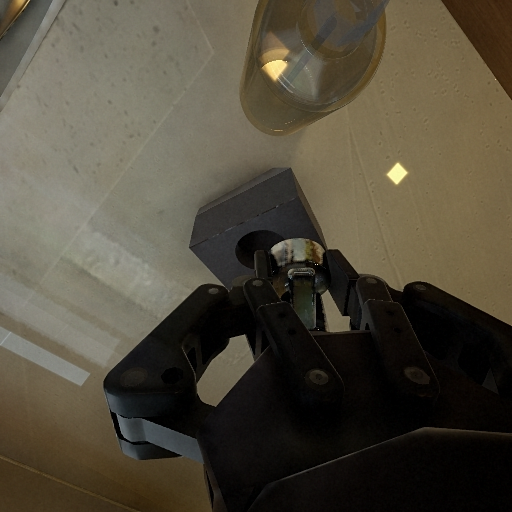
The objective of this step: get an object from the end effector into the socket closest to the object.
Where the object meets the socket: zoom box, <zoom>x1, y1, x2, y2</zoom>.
<zoom>180, 150, 390, 360</zoom>
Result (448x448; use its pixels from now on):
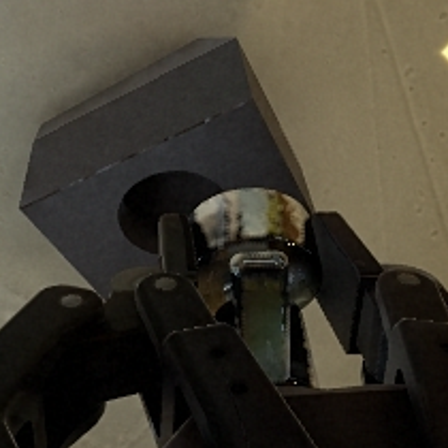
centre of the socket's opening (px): [174, 216]
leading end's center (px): [246, 233]
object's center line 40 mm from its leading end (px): [260, 356]
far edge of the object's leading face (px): [249, 274]
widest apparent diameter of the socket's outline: 113 px
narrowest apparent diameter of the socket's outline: 85 px
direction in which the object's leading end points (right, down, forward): [0.01, -0.72, 0.69]
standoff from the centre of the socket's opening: 25 mm
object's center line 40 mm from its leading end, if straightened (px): [268, 349]
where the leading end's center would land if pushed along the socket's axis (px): [235, 178]

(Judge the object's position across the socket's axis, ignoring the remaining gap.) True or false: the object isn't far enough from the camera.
True

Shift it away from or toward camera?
Away

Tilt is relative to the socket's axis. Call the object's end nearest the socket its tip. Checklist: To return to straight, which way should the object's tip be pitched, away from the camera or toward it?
The tip should be pitched 4° away from the camera.

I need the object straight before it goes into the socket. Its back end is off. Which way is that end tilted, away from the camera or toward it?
Away from the camera.

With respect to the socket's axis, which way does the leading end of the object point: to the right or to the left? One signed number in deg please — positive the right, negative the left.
3

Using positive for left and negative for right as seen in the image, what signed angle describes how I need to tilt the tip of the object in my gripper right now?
3°
